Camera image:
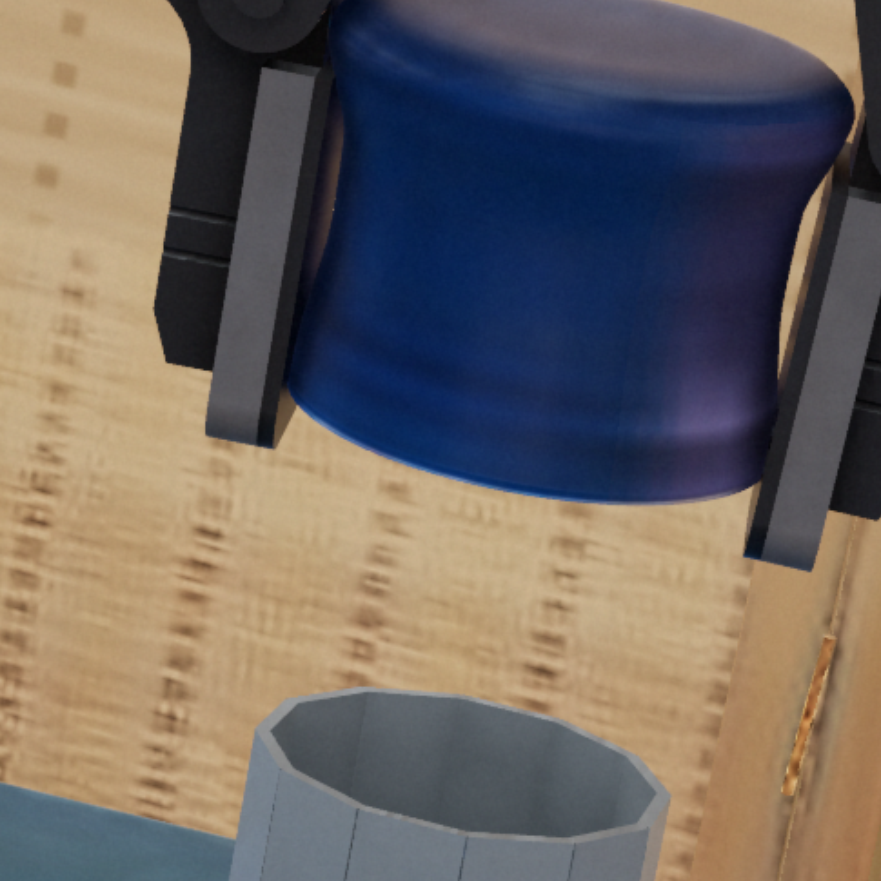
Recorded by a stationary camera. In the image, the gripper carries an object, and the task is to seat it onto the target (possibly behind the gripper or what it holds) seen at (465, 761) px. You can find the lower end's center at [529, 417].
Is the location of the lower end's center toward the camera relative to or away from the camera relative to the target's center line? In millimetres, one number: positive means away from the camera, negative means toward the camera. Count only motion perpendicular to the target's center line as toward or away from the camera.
5

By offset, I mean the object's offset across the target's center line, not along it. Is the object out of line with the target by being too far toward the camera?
No

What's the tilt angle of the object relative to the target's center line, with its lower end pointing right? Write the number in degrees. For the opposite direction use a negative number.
0

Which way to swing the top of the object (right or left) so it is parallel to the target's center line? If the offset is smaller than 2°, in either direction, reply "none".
none

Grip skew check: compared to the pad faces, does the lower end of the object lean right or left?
Right

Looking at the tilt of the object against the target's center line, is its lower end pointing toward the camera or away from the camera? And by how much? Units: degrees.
3° away

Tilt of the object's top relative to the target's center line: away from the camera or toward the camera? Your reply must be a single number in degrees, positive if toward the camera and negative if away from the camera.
3
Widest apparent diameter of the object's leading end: 489 px
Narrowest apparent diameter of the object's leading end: 146 px
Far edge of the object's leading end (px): [541, 349]

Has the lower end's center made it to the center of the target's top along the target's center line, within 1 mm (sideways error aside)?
No
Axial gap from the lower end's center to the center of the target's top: 34 mm
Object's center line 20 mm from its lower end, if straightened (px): [566, 216]
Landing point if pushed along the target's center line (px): [467, 745]
